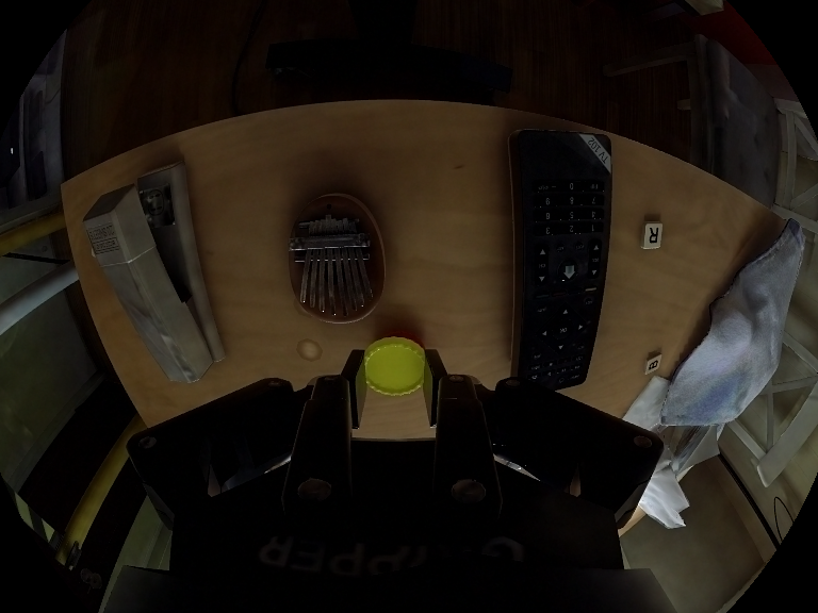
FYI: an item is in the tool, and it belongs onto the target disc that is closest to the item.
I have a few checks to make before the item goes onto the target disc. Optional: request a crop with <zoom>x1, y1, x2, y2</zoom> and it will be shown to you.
<zoom>280, 220, 470, 410</zoom>
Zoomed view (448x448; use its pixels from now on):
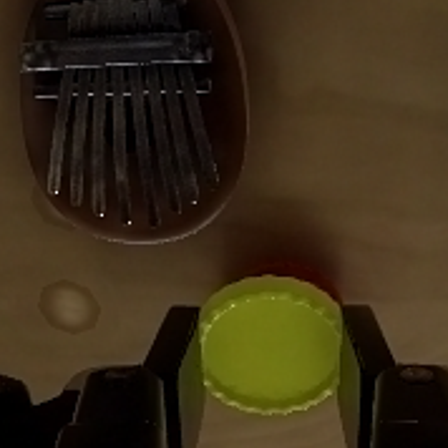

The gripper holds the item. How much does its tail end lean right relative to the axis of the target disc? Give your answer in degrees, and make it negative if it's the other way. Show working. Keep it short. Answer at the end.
Leading end at (271, 339)
10 mm back along its center line: (270, 371)
If it were straight, that would be at (271, 370)
The difference has a component of 0.4 px left
At about 5.2 px/mm, that's 0.4 / 5.2 = 0.1 mm
Its tail end leans asin(0.1 / 10) = 1° that way, so its leading end points right
So: -1

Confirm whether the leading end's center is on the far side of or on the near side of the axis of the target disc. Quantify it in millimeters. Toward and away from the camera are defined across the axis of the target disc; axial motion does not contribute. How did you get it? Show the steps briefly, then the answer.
Leading end at (271, 339), target disc at (285, 328)
Gap along the axis ≈ 32.5 mm
Pushed straight on, it lands at (271, 257)
Its miss has a component of 71.6 px to the near side
Scale that way ≈ 3.32 px/mm
Offset = 71.6 / 3.32 = 21.6 mm
So: 21.6 mm to the near side

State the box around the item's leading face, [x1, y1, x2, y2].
[193, 274, 348, 395]

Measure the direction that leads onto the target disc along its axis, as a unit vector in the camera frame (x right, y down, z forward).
[-0.04, -0.45, 0.89]

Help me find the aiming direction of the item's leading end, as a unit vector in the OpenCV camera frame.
[-0.03, -0.46, 0.89]
